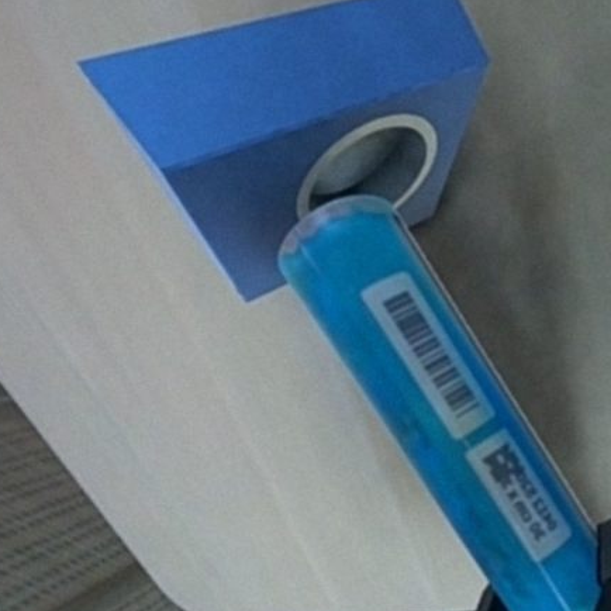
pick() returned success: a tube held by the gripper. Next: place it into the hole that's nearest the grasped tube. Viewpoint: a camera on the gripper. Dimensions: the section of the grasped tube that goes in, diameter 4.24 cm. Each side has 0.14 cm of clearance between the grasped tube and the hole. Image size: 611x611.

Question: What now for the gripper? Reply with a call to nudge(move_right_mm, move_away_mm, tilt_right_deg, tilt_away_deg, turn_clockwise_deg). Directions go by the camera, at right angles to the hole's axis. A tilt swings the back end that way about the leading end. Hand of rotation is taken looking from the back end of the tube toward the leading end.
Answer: nudge(19.1, 4.9, 1, 5, 0)
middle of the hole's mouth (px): (370, 183)
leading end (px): (339, 241)
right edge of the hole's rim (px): (426, 145)
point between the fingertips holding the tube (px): (562, 566)
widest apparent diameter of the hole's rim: 137 px
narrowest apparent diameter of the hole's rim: 74 px
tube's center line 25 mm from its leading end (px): (384, 310)
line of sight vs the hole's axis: 66 degrees
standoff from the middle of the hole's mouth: 11 mm
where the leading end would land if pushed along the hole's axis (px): (317, 208)
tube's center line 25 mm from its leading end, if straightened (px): (387, 310)
